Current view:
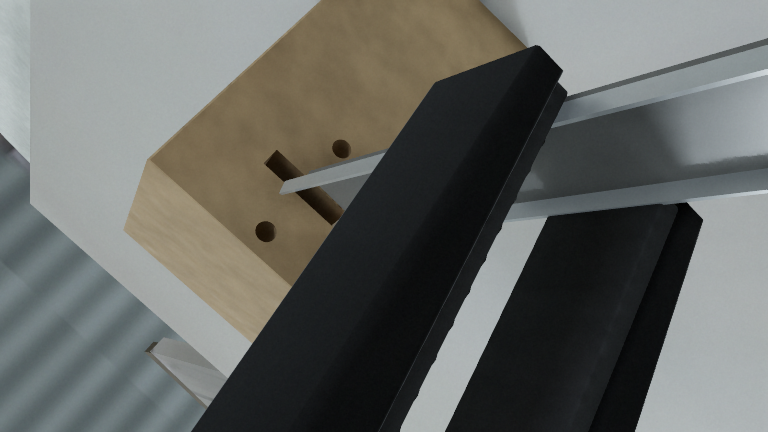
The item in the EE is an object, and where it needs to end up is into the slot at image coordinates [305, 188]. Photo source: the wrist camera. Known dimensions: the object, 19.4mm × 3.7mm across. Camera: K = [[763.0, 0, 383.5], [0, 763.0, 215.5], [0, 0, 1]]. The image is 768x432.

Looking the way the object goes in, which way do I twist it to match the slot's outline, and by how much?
Clockwise, 16.8°
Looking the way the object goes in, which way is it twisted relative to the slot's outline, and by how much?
Counterclockwise, 16.8°
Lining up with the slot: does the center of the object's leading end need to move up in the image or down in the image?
up
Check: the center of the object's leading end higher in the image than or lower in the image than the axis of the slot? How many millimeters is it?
lower, 6 mm
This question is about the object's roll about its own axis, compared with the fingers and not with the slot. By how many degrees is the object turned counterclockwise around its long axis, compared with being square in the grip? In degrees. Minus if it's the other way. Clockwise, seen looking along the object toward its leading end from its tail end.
6.1
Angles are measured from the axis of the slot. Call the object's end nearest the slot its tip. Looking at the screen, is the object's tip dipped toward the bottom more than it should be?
No
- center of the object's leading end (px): (321, 209)
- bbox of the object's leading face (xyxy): [279, 183, 360, 238]
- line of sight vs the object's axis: 28.3 degrees
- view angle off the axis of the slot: 25.5 degrees
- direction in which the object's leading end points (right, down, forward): [-0.54, 0.08, 0.84]
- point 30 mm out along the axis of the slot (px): (355, 136)
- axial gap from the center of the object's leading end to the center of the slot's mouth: 5 mm
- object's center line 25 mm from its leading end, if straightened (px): (365, 168)
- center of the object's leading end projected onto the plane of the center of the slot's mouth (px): (313, 216)
